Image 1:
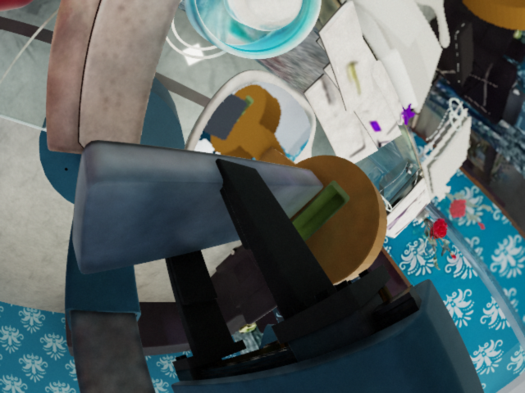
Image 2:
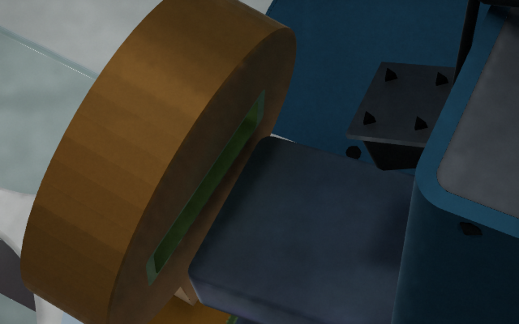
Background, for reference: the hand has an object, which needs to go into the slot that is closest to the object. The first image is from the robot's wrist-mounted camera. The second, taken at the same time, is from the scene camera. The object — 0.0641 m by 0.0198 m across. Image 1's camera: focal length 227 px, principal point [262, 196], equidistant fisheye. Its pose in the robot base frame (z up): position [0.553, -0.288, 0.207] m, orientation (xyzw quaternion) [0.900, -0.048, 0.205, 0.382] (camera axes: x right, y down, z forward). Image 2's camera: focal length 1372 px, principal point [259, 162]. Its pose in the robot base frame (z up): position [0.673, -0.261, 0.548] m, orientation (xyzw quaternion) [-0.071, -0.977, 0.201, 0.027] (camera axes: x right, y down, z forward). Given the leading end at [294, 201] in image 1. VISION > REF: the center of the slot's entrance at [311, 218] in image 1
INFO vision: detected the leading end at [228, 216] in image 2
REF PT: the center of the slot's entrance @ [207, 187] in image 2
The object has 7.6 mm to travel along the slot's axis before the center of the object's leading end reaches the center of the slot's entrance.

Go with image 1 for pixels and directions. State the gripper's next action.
Tilt the object's back end 14 degrees up in the image and 12 degrees farther from the camera, pivoting on its leading end. Twist it 5 degrees counterclockwise, as seen from its back end. Move the object 0.0082 m down in the image and 0.0197 m closer to the camera. Then guide it straight in.
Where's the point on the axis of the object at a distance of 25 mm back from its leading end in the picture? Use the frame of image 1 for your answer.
[280, 202]
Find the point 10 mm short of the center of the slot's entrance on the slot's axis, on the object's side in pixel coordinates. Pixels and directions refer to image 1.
[306, 216]
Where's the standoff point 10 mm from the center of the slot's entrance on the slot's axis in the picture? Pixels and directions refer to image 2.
[232, 201]
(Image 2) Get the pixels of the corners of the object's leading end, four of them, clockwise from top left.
[259, 134], [270, 165], [196, 300], [183, 272]
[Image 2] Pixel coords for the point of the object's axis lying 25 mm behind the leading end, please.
[291, 235]
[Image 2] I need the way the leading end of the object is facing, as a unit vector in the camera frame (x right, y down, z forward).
[-0.88, -0.25, 0.41]
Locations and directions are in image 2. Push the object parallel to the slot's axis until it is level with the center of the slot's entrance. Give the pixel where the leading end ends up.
[210, 206]
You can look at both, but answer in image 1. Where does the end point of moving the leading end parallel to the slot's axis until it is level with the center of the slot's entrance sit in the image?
[298, 203]
